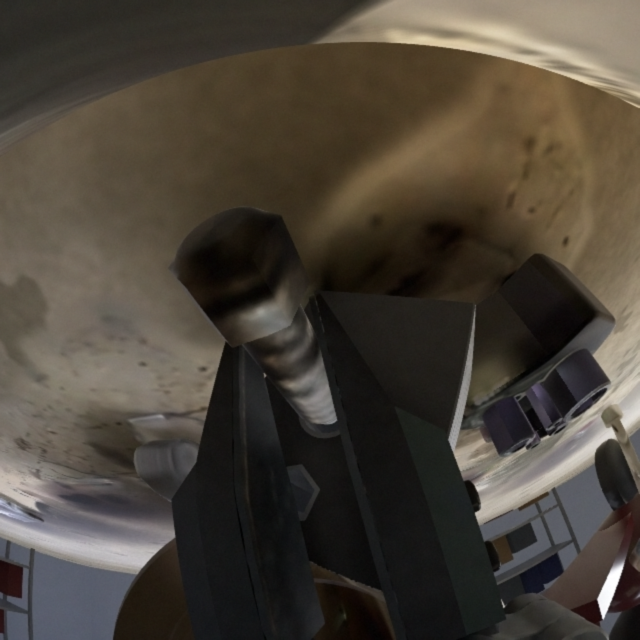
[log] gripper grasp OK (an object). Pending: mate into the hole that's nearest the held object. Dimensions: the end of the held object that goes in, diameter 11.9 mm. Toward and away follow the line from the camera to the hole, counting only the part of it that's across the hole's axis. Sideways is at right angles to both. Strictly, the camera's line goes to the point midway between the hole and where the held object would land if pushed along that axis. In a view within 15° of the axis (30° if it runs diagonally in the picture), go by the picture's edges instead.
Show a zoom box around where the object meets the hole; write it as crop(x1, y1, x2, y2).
crop(220, 260, 440, 480)
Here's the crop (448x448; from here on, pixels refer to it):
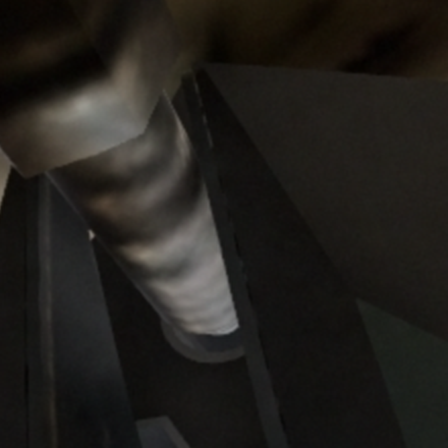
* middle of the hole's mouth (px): [219, 302]
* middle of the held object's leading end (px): [223, 314]
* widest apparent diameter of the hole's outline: 108 px
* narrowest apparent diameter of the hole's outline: 91 px
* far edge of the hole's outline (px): [193, 267]
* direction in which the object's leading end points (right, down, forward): [0.31, 0.66, 0.69]
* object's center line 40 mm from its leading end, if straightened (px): [64, 92]
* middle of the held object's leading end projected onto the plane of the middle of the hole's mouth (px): [227, 320]

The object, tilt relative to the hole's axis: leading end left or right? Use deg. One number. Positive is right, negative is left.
-1

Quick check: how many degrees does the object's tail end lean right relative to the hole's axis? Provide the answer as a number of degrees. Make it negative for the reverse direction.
+1

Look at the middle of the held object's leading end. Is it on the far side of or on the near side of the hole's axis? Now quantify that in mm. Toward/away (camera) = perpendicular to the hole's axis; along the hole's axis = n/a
near side, 3 mm
